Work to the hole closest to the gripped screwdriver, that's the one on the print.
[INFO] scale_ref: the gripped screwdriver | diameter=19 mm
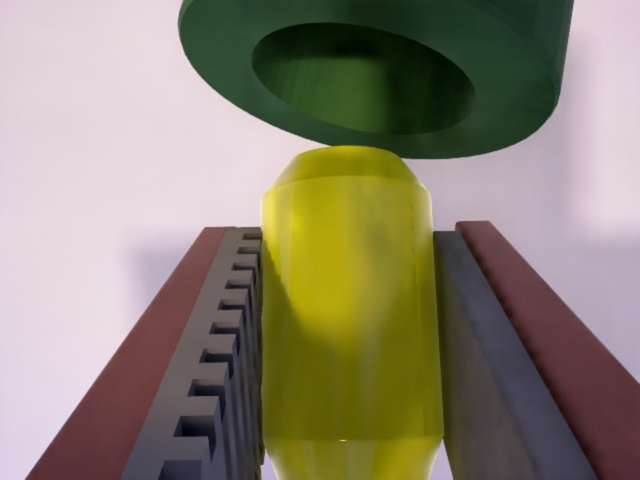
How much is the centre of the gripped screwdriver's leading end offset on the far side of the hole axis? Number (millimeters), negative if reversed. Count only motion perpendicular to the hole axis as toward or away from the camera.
12
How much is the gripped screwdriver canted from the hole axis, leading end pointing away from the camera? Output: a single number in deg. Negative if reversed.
1
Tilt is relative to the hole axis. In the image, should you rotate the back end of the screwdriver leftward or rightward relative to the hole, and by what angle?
Leftward, 14°
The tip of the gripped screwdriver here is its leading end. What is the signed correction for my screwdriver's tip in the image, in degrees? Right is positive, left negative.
14°
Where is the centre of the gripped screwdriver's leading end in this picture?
(343, 165)
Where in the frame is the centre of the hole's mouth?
(361, 87)
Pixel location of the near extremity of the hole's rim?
(374, 27)
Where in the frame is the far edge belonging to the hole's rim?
(352, 129)
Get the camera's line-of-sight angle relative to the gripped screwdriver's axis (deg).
71
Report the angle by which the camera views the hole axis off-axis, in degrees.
64
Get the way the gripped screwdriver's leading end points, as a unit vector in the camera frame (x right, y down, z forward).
[-0.03, -0.97, 0.23]
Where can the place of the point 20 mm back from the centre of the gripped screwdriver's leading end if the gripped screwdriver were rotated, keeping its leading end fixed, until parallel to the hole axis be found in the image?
(304, 340)
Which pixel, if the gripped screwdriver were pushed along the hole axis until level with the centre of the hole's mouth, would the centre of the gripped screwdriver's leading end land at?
(350, 132)
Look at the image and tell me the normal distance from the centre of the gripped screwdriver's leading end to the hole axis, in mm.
12
